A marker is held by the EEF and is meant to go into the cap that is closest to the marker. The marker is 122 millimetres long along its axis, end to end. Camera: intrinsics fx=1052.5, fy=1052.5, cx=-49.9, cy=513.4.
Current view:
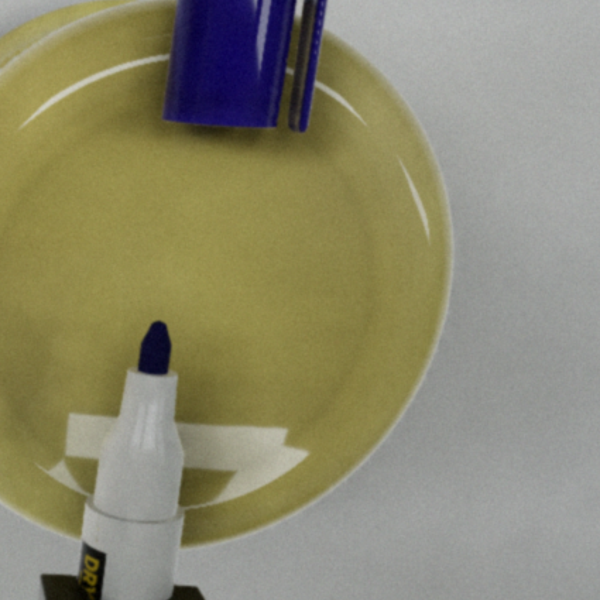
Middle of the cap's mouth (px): (217, 124)
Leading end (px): (159, 320)
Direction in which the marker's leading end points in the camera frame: [0.07, -0.94, -0.34]
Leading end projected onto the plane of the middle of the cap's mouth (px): (185, 124)
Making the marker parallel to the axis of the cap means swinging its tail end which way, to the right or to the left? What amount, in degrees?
0.2 degrees left
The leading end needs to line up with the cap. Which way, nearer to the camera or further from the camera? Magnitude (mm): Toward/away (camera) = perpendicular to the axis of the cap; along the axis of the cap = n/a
Can't tell exactly from this view: probably between 8.0 mm nearer and 13.0 mm further. A closer look or another angle would help.
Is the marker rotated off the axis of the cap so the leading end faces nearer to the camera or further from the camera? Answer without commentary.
Further
